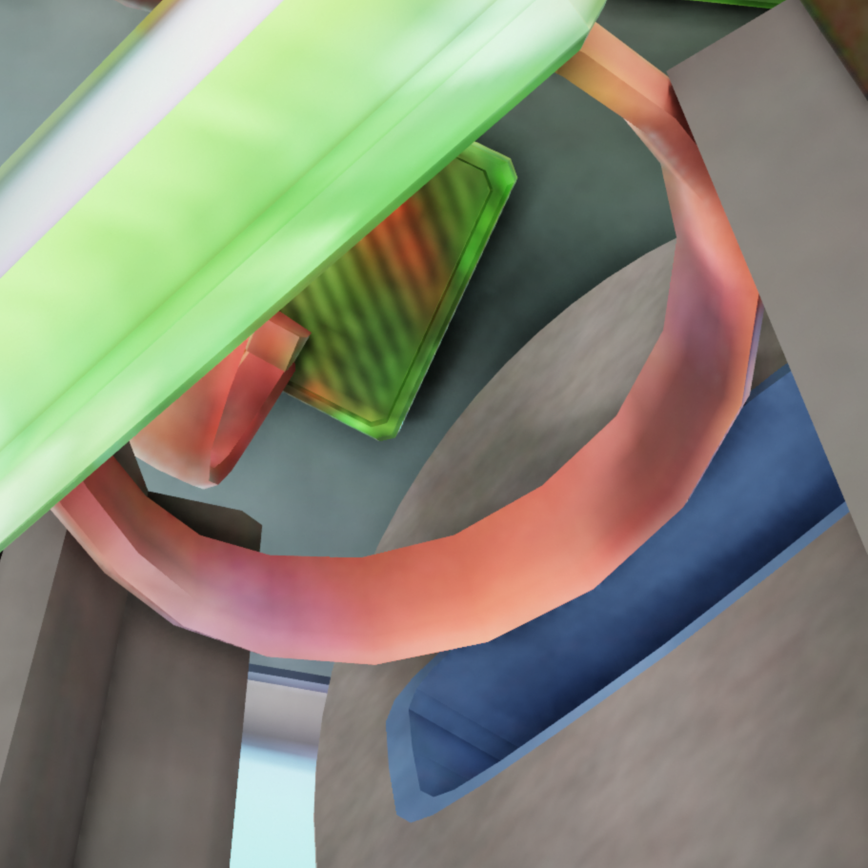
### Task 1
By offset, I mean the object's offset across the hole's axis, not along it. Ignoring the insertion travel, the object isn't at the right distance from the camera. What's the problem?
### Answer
It's too close to the camera.
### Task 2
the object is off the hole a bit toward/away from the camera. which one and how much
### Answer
toward, 0.7 mm
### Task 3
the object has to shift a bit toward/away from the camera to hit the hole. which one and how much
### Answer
away, 0.7 mm
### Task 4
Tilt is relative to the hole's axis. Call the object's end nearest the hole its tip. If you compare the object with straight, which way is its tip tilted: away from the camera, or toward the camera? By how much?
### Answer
Away from the camera, 4 degrees
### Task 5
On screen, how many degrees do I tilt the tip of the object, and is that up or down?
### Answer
6°, up
